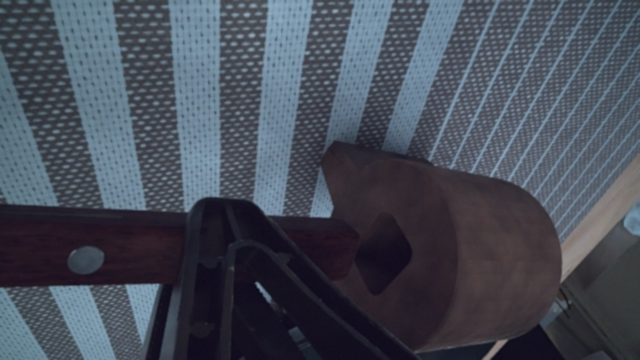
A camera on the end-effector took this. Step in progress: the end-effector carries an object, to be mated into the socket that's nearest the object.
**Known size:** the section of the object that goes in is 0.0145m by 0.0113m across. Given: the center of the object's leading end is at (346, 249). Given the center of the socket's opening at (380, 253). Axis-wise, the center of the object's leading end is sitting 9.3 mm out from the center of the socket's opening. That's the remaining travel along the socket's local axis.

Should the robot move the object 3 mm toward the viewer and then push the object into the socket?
No. Turn the object 21 degrees clockwise, as seen from its tail end. Then make that move, and push it straight in.
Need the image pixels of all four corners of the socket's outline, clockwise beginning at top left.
(386, 205), (416, 255), (373, 301), (349, 252)
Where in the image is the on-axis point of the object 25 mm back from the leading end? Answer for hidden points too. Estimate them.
(262, 247)
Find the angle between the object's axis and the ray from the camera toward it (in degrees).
51 degrees
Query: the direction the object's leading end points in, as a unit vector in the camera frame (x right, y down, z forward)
[0.81, 0.10, 0.58]
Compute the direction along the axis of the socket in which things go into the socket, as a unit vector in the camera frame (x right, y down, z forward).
[0.81, 0.11, 0.57]
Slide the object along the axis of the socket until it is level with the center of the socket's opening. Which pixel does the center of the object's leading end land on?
(372, 250)
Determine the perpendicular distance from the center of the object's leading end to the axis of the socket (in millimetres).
3 mm
